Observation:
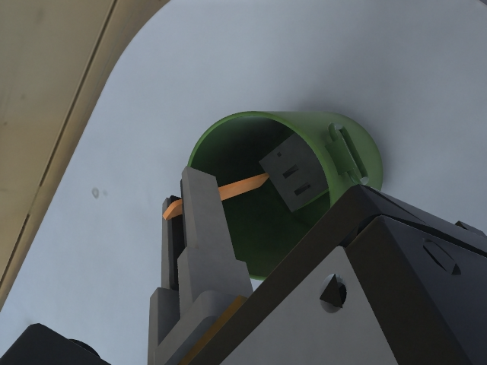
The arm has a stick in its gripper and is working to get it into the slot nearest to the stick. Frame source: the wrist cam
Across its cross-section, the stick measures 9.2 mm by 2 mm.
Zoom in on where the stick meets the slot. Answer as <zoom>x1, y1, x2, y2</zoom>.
<zoom>230, 130, 330, 230</zoom>
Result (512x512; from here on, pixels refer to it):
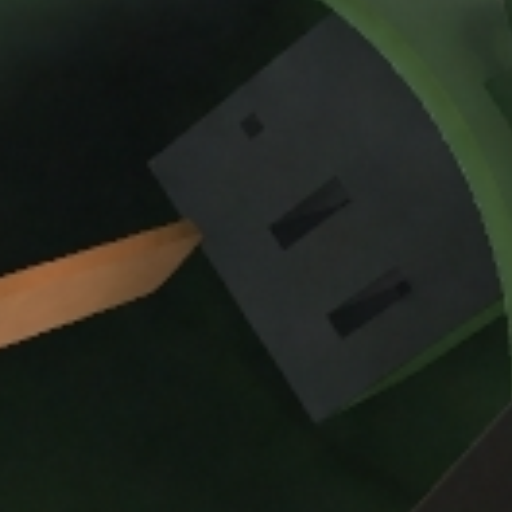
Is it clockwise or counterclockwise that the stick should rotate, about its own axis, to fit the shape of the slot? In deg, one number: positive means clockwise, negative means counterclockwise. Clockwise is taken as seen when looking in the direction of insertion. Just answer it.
10
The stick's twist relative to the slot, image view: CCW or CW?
CCW
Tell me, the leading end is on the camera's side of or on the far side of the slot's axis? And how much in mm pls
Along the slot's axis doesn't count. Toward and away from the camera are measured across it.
far side, 3.7 mm
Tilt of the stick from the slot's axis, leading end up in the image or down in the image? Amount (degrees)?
up, 1°
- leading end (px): (176, 254)
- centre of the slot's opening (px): (309, 213)
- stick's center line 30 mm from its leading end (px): (16, 307)
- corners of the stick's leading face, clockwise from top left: (195, 217), (208, 231), (156, 290), (144, 276)
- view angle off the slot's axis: 26°
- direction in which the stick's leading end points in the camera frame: [0.53, -0.17, 0.83]
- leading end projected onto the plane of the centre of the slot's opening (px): (280, 220)
